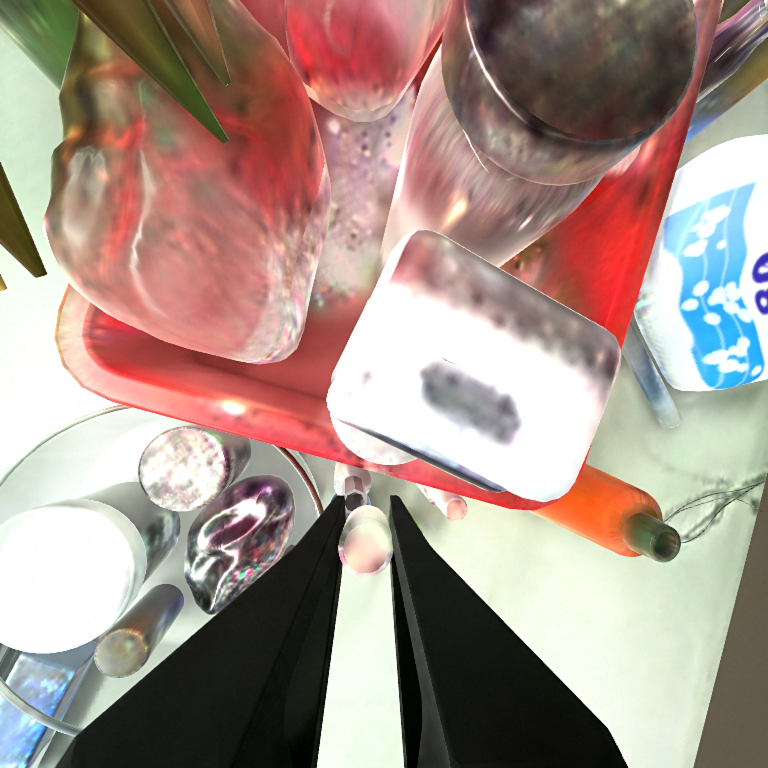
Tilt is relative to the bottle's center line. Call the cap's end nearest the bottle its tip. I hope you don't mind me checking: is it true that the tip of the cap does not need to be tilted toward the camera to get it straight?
No
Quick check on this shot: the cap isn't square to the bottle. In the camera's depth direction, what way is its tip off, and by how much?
Away from the camera, 14°
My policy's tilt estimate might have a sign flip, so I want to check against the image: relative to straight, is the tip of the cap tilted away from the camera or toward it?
The tip is tilted away from the camera.
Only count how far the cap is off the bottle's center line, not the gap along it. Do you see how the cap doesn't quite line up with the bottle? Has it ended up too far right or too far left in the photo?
It's ended up too far right.
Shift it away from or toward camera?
Away
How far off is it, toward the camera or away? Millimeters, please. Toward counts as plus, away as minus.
+2.0 mm
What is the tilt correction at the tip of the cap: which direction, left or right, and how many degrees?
Left, 3°
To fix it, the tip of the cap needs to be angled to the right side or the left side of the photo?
It needs to be angled to the left side.
